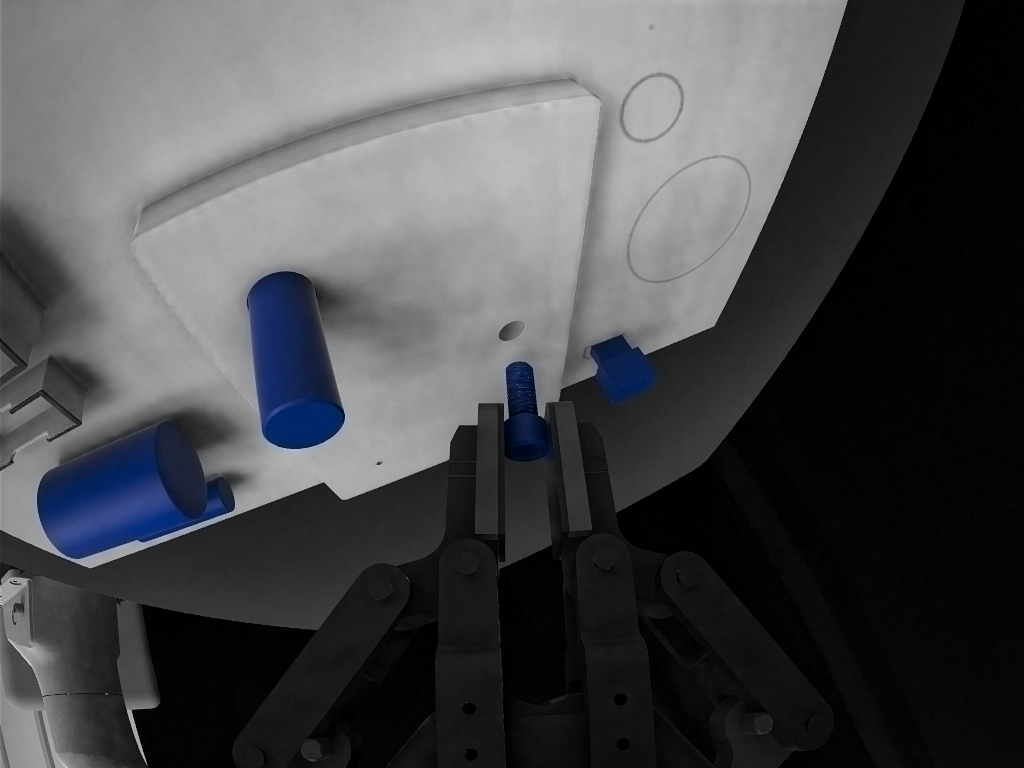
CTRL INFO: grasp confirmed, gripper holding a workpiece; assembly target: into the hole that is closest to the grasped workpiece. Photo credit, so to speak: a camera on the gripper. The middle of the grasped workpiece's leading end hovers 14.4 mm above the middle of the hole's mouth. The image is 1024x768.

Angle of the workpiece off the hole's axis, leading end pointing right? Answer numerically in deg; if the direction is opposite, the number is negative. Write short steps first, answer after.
Leading end at (519, 369)
20 mm back along its center line: (524, 426)
If it were straight, that would be at (549, 423)
The difference has a component of 22.6 px left
At about 3.61 px/mm, that's 22.6 / 3.61 = 6.3 mm
Its rear end leans asin(6.3 / 20) = 18° that way, so its leading end points right
So: +18
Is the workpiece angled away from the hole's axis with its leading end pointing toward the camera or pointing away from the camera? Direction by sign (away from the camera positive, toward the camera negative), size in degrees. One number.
+12
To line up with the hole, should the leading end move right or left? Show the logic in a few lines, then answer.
Leading end at (519, 369), hole at (512, 331)
Gap along the axis ≈ 14.4 mm
Pushed straight in, it lands at (500, 335)
Its miss has a component of 12.8 px left
Scale that way ≈ 3.15 px/mm
Offset = 12.8 / 3.15 = 4.1 mm
So: right
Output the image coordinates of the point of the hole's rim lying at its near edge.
(508, 324)
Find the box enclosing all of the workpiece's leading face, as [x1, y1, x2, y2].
[505, 360, 533, 378]
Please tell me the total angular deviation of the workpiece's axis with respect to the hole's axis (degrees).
22°
